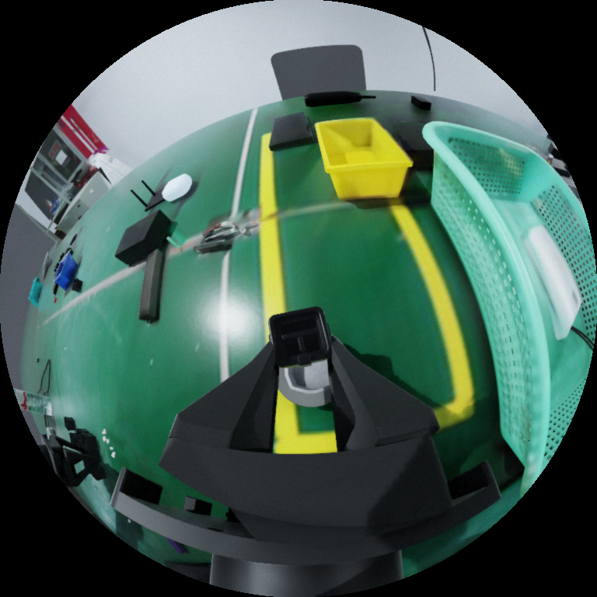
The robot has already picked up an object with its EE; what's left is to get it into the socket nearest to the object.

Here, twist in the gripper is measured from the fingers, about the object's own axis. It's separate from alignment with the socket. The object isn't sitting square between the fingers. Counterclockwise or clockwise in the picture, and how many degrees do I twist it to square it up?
Clockwise, 10°
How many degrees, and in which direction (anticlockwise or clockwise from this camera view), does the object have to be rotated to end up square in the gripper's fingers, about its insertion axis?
10°, clockwise
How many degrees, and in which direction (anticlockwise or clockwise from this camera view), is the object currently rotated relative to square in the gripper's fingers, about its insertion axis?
10°, anticlockwise
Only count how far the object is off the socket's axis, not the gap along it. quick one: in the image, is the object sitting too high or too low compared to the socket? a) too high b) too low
a
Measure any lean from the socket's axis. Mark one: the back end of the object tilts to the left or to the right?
right
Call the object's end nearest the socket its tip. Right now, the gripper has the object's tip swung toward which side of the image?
Left
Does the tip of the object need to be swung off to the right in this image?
Yes.
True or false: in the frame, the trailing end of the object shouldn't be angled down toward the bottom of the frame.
False
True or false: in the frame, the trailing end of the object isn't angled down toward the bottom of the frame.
True
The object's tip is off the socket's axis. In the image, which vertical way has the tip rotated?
Down
